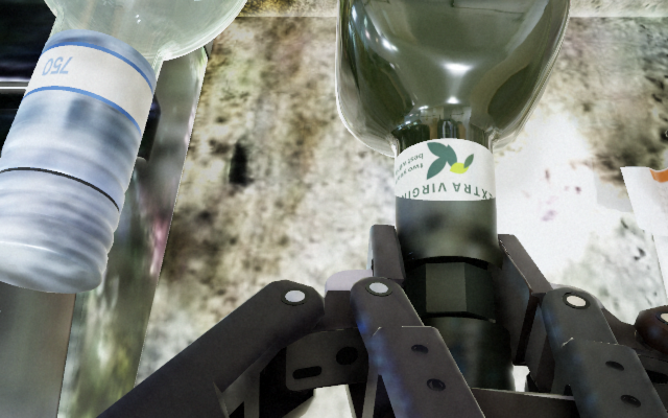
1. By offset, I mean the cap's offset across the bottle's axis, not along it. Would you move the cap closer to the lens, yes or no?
No
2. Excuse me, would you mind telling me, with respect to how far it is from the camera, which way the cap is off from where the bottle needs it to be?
Too near the camera
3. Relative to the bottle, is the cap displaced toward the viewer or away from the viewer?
Toward the viewer
